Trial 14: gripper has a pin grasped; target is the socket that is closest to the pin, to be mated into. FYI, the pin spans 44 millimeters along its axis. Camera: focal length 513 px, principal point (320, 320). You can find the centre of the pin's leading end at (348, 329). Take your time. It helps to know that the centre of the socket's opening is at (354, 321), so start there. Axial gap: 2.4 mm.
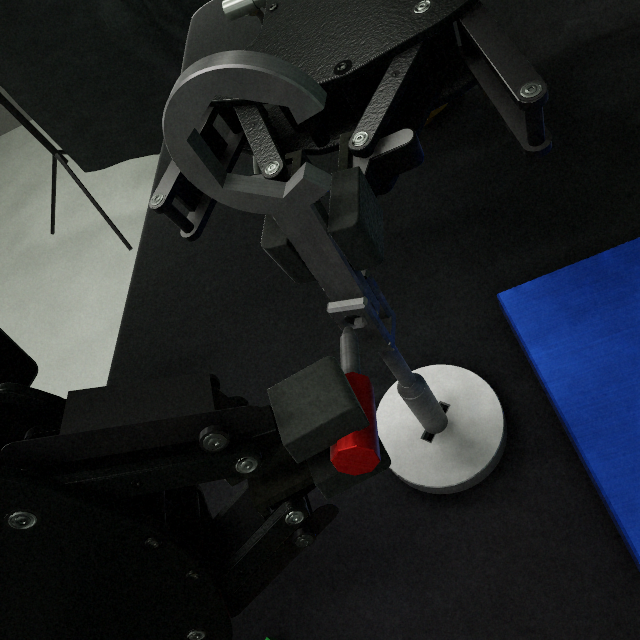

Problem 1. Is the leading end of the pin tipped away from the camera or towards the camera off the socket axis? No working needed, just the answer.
Away
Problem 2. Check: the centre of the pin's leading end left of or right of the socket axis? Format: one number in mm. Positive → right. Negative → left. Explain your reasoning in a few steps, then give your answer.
Leading end at (348, 329), socket at (354, 321)
Gap along the axis ≈ 2.4 mm
Pushed straight in, it lands at (349, 322)
Its miss has a component of 5.1 px left
Scale that way ≈ 3.56 px/mm
Offset = 5.1 / 3.56 = 1.4 mm
Final answer: -1.4
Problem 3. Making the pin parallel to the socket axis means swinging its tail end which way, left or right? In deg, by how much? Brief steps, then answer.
Leading end at (348, 329)
30 mm back along its center line: (352, 412)
If it were straight, that would be at (337, 432)
The difference has a component of 12.8 px right
At about 4.13 px/mm, that's 12.8 / 4.13 = 3.1 mm
Its tail end leans asin(3.1 / 30) = 6° that way, so its leading end points left
Final answer: Left, 6°
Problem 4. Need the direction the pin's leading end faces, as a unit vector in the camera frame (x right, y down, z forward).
[0.01, -0.64, 0.77]
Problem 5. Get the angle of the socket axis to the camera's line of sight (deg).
59°
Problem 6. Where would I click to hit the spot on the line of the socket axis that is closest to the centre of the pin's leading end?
(353, 328)
